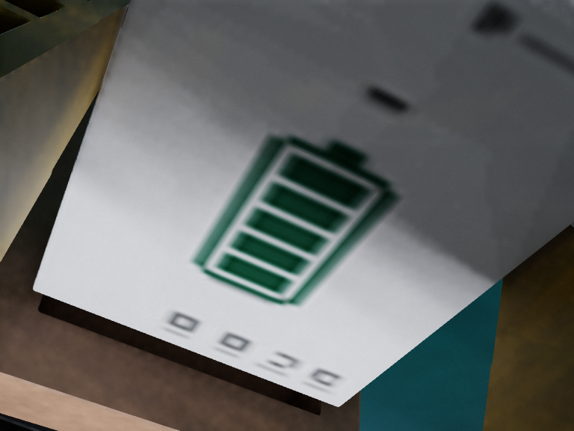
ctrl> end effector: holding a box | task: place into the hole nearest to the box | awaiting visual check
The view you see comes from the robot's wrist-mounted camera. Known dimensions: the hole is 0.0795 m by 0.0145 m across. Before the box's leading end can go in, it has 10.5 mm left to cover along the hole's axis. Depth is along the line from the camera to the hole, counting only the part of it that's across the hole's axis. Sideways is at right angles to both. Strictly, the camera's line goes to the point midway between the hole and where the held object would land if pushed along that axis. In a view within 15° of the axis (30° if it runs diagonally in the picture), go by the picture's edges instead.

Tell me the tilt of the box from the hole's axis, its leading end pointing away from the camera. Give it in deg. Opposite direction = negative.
2

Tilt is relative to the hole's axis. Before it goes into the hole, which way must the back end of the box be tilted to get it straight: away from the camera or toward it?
The back end must be tilted 2° away from the camera.

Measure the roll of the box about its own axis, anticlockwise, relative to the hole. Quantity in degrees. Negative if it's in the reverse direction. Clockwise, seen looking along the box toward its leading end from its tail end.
-5

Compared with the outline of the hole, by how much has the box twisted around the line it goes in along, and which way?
Clockwise, 5°.

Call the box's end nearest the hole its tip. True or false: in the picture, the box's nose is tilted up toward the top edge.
False

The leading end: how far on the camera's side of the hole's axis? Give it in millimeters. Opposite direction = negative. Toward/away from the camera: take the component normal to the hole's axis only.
4

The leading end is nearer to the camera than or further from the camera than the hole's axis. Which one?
Nearer
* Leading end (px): (200, 330)
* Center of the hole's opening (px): (196, 342)
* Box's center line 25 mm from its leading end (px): (240, 275)
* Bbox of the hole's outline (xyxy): [36, 258, 323, 416]
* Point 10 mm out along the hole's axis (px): (215, 328)
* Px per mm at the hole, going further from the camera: 3.3
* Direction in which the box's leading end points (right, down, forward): [-0.44, 0.58, 0.69]
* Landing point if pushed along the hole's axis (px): (180, 345)
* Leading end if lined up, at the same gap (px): (216, 327)
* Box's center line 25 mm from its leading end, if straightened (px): (254, 288)
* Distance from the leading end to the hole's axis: 5 mm
